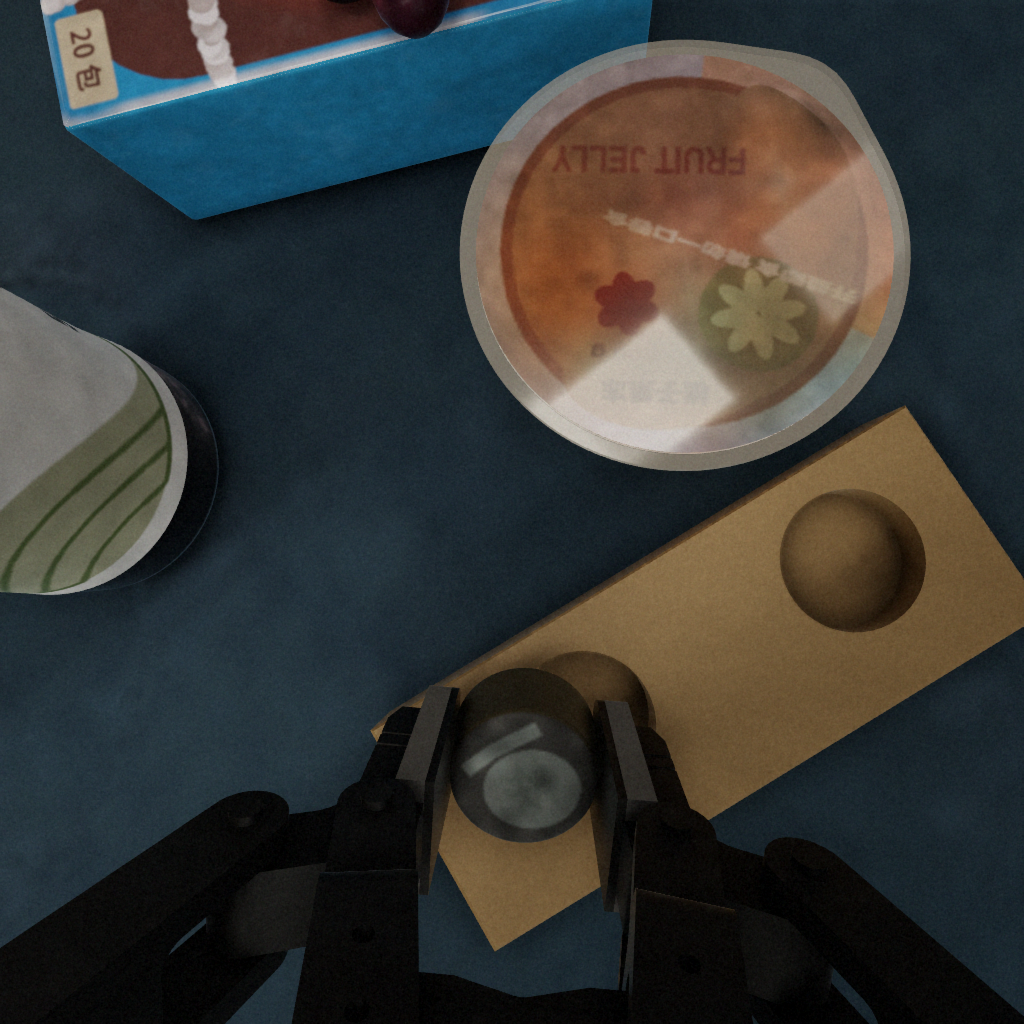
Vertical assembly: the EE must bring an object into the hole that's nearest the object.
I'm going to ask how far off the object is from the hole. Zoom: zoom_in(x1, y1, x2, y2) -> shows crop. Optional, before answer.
zoom_in(200, 370, 690, 860)
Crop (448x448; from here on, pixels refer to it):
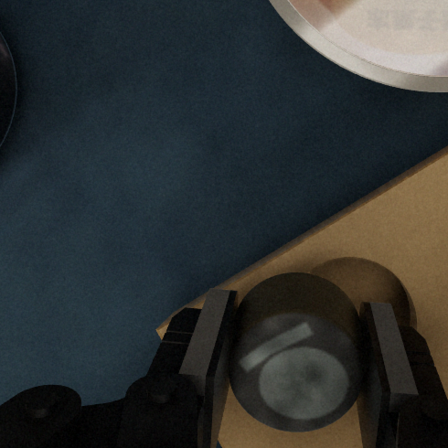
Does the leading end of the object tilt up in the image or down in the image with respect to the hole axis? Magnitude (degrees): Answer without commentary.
17° up
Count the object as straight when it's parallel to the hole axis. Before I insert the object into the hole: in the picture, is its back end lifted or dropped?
Dropped
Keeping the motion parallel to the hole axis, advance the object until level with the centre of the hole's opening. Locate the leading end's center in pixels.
[297, 317]
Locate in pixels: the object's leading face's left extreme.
[233, 330]
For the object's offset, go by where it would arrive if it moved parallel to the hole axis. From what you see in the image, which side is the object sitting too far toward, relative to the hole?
The left
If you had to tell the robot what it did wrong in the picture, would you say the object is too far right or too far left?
I'd say it's too far left.
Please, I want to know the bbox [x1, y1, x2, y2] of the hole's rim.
[284, 256, 417, 391]
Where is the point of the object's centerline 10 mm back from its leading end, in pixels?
[296, 354]
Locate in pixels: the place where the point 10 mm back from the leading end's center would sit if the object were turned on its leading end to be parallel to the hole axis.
[296, 341]
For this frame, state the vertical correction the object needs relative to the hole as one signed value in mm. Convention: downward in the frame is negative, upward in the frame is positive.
-1.4 mm
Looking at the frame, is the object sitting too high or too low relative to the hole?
Too high
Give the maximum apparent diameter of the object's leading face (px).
128
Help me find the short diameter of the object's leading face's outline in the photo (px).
115
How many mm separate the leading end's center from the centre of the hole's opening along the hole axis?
Can't tell exactly from nearly end-on: about 5 to 23 mm. A look from the side would help.
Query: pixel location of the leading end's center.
[296, 331]
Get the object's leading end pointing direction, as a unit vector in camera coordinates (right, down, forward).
[0.04, -0.21, 0.98]
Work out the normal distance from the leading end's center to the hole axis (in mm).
14.0
